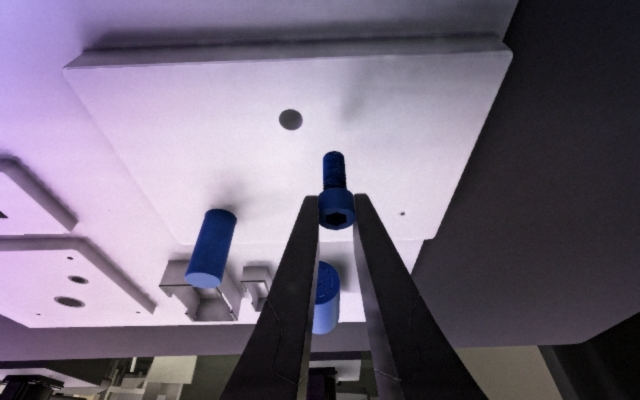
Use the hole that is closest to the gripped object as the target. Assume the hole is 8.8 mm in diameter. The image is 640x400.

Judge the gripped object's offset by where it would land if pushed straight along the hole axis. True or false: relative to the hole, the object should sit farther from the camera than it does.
False
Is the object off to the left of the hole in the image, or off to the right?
It's off to the right.
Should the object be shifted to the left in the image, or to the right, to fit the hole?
It should be shifted to the left.
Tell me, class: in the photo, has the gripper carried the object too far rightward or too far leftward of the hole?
It has carried it too far rightward.
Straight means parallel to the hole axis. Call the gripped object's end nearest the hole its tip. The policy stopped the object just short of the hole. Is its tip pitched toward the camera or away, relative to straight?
Its tip is pitched toward the camera.
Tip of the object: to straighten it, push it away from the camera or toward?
Away
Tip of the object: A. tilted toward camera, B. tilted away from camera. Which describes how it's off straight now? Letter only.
A
